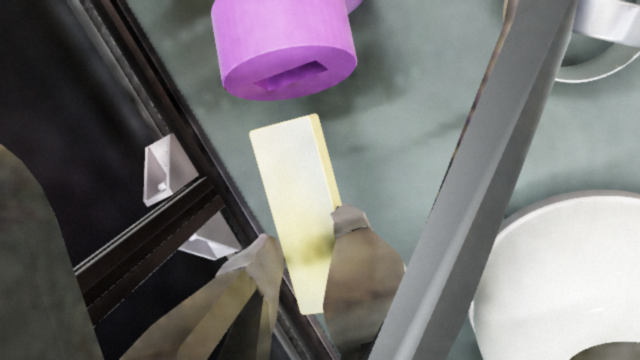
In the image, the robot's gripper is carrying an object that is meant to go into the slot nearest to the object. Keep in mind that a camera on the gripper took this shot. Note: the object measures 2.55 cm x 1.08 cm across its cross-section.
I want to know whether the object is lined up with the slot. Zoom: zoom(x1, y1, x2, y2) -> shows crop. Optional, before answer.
zoom(130, 10, 470, 350)
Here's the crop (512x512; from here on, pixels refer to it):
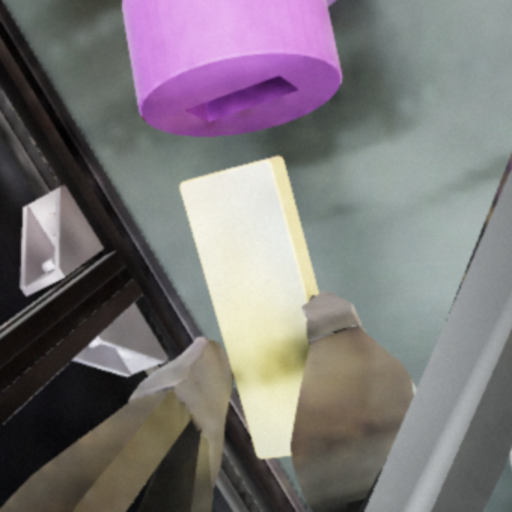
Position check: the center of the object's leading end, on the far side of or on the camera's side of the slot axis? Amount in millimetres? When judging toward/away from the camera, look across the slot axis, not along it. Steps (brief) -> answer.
Leading end at [230, 168], slot at [242, 100]
Gap along the axis ≈ 16.7 mm
Pushed straight in, it lands at [219, 107]
Its miss has a component of 3.0 px away from the camera
Scale that way ≈ 1.46 px/mm
Offset = 3.0 / 1.46 = 2.1 mm
Answer: Far side, 2.1 mm
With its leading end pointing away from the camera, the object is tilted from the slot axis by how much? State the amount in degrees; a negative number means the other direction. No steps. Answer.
-17
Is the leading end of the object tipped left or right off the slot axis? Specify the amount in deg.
Left, 5°
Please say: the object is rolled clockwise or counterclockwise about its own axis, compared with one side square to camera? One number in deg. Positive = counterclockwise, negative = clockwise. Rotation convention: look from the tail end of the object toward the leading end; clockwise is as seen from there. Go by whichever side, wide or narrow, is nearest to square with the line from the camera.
22
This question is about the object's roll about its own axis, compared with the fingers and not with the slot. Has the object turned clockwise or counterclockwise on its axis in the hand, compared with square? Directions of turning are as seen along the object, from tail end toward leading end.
Counterclockwise
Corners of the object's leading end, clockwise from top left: [177, 183], [194, 178], [282, 154], [270, 158]
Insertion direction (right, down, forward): [-0.18, -0.97, 0.16]
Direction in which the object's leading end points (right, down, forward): [-0.26, -0.96, -0.14]
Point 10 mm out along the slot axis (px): [249, 137]
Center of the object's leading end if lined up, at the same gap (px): [253, 162]
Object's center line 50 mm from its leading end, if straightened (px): [265, 364]
